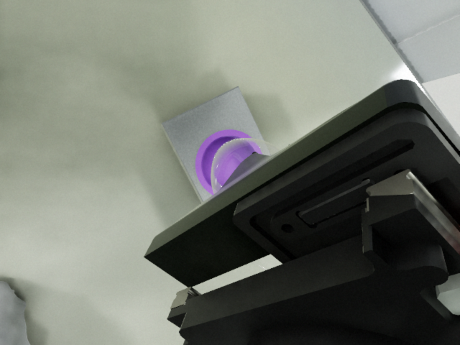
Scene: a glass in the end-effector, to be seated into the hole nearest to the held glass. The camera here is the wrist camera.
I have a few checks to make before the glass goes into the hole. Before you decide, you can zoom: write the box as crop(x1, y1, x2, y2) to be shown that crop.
crop(180, 100, 290, 210)
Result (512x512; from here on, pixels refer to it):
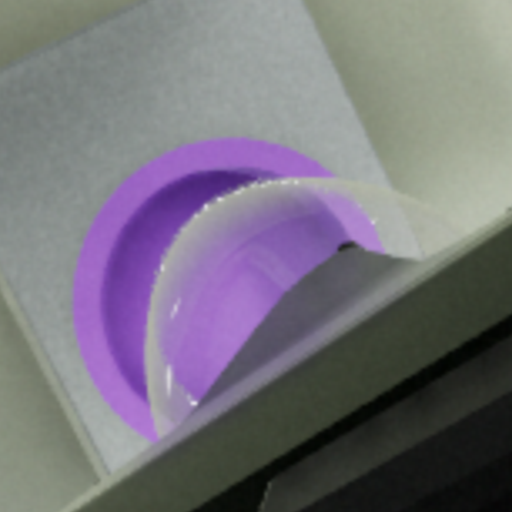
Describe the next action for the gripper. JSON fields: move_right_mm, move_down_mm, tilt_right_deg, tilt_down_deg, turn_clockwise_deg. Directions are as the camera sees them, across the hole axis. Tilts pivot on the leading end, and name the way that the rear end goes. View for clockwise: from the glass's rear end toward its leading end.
{"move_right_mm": 0.0, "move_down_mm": 0.0, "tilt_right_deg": 2, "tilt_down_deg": -12, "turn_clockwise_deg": 0}
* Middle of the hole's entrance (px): [235, 301]
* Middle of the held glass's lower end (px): [279, 307]
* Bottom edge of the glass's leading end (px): [274, 433]
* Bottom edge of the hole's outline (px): [235, 436]
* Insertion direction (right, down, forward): [-0.21, -0.05, 0.98]
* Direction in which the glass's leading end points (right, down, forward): [-0.18, -0.25, 0.95]
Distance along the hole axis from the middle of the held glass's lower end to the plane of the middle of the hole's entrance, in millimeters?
Can't tell exactly from nearly end-on: roughly 15 to 48 mm. A side view would settle it.
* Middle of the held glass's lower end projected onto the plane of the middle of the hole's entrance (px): [235, 301]
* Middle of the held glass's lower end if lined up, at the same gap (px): [279, 307]
